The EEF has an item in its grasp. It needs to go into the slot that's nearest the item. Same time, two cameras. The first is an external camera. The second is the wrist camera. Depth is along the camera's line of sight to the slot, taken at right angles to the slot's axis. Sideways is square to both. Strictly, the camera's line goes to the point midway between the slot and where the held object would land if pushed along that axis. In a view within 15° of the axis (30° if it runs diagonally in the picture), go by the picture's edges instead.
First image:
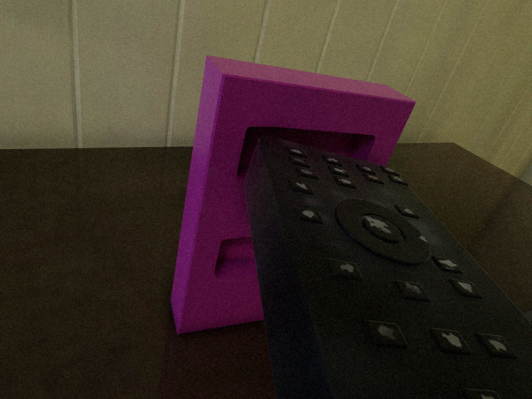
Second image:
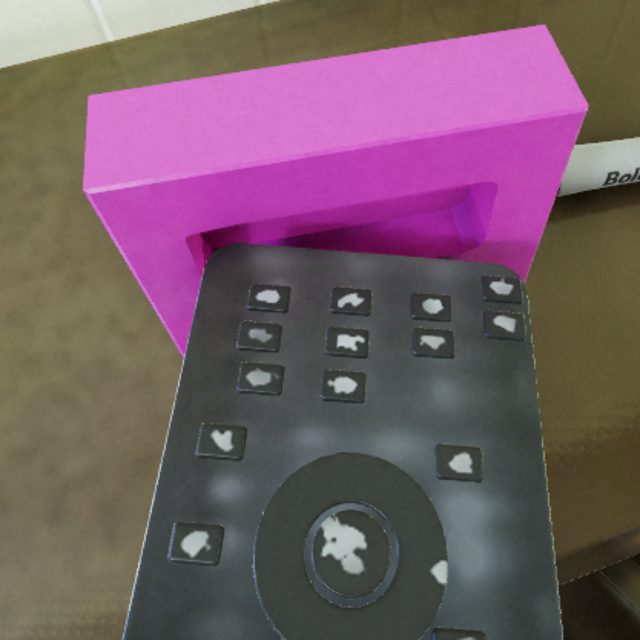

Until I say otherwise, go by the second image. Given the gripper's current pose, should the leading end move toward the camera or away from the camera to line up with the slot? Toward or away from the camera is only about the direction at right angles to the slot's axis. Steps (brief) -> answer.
The second image: leading end at (363, 280), slot at (346, 242)
The first image: leading end at (318, 174), slot at (308, 158)
Let g be the gap along the axis, d the offset away from the second image's camera, and s the offset to the right in the second image
s ≈ 1.7 mm
In the second image it looks 7.9 mm out along the axis: 0.85 g + 0.53 d = 7.9
In the first image it looks -1.3 mm across the axis (right is positive): -0.75 d + 0.66 s = -1.3
Solving: g = 7.3 mm, d = 3.2 mm
Answer: toward
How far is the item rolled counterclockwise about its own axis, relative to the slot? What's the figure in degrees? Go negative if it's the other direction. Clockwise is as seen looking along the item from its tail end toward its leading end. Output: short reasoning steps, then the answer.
Across its leading end, its midline runs from (226, 269) to (501, 291)
Matched to the slot, that would run from (227, 275) to (503, 285)
So it's rolled about 5° clockwise
Answer: -5
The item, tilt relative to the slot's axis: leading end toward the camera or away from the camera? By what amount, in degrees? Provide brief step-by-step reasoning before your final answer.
If it were straight, the item would be seen about 62° from end-on
It's seen about 61° from end-on
Its tail end leans 62 - 61 = 1° toward the camera, so its leading end points away from the camera
Answer: 1° away
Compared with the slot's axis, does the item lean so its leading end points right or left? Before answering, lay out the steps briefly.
Leading end at (363, 280)
50 mm back along its center line: (347, 568)
If it were straight, that would be at (426, 563)
The difference has a component of 78.9 px left
At about 6.56 px/mm, that's 78.9 / 6.56 = 12.0 mm
Its tail end leans asin(12.0 / 50) = 14° that way, so its leading end points right
Answer: right
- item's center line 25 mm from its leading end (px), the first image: (336, 210)
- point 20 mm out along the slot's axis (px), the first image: (332, 185)
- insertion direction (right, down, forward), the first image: [-0.36, -0.57, 0.74]
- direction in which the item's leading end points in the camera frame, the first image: [-0.13, -0.54, 0.83]
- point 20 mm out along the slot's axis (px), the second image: (366, 334)
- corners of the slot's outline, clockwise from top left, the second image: (182, 233), (499, 179), (483, 249), (210, 298)
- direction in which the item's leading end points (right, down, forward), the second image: [0.06, -0.80, 0.59]
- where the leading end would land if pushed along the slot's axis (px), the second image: (356, 248)
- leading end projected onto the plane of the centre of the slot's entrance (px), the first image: (310, 165)
